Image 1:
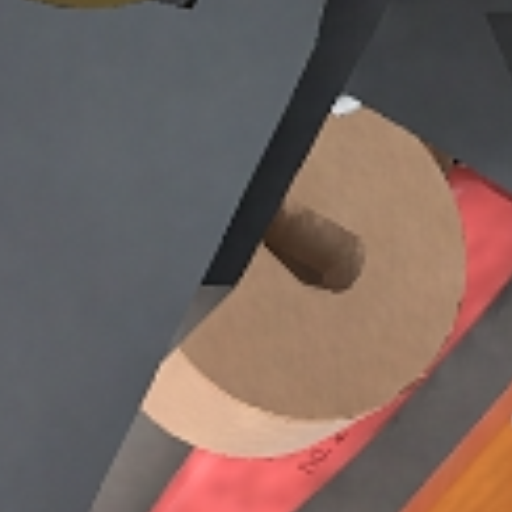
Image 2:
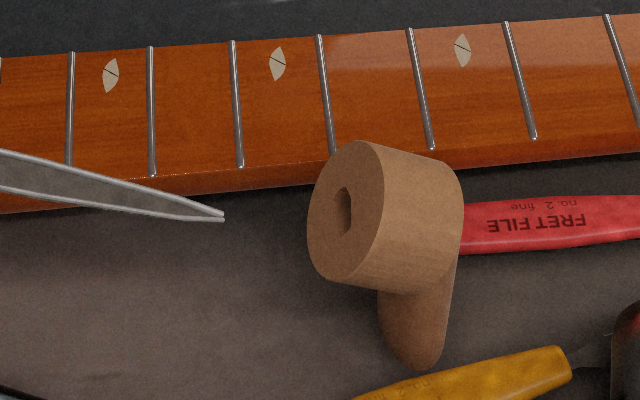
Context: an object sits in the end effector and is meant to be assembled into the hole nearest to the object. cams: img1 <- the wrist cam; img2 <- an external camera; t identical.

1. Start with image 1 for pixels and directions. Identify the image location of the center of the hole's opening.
(307, 246)
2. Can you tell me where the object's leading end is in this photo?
(333, 105)
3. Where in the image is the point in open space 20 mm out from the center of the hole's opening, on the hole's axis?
(365, 200)
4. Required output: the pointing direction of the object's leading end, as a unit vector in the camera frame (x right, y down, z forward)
[-0.23, 0.41, 0.88]
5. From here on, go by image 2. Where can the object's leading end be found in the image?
(223, 217)
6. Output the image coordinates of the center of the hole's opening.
(343, 209)
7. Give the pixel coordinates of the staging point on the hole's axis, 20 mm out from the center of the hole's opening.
(270, 193)
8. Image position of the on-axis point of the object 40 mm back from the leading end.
(53, 179)
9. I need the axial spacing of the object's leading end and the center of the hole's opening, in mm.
32 mm
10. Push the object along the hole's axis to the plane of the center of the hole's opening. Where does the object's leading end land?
(345, 243)
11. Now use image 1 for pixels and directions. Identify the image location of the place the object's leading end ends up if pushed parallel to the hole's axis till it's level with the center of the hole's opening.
(243, 188)
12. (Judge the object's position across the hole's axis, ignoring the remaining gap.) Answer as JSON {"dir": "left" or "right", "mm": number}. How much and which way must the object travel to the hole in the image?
{"dir": "right", "mm": 7}
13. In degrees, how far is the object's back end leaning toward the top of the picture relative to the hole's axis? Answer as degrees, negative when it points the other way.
-2
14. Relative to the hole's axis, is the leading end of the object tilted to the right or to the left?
right
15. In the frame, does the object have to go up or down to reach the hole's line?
It has to go down in the frame.
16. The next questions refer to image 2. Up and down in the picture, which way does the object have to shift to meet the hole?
Up
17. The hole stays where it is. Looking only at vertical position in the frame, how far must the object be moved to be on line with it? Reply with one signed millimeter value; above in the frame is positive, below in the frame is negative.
+8 mm
